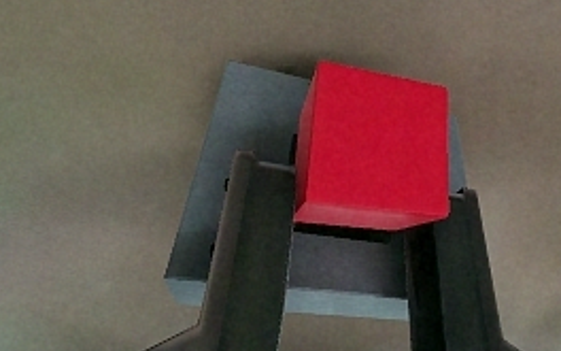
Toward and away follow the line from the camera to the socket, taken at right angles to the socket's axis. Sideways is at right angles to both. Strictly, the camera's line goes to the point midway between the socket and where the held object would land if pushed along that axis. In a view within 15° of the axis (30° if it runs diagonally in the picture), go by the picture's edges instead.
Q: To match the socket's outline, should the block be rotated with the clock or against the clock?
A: with
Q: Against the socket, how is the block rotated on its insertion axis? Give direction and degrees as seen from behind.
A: Anticlockwise 2°
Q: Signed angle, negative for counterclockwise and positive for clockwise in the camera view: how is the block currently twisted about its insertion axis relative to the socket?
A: -2°
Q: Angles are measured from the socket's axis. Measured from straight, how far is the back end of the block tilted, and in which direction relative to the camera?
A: 15°, toward the camera
